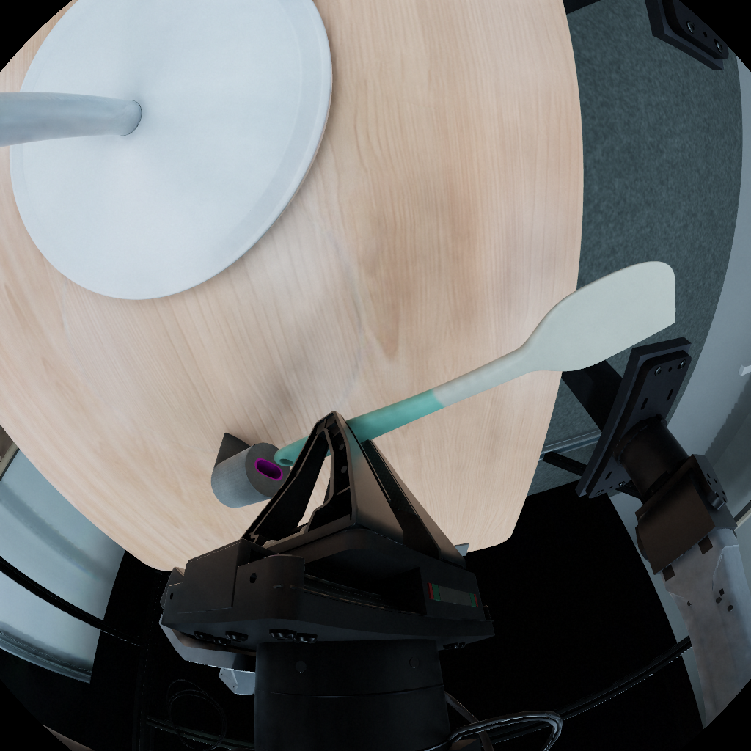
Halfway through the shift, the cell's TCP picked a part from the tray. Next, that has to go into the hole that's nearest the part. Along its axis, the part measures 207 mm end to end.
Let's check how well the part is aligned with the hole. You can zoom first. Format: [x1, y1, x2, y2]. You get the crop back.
[210, 400, 310, 500]
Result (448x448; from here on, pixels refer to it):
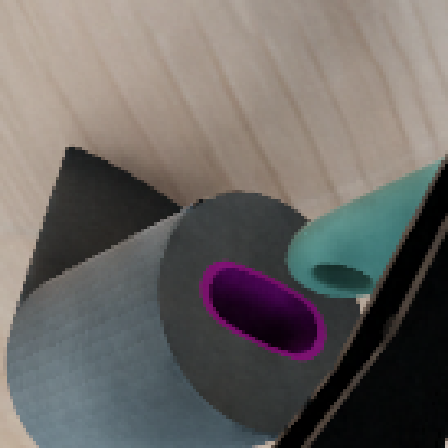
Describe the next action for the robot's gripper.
Move the part 0.0026 m down in the image and 0.0025 m away from the camera. Then guide it straight in.
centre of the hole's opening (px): [264, 311]
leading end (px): [306, 273]
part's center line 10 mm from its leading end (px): [354, 255]
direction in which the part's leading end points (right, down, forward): [-0.78, 0.39, 0.48]
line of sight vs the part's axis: 40°
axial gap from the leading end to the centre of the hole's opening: 0.0148 m
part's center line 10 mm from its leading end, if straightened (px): [352, 253]
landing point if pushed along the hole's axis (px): [243, 299]
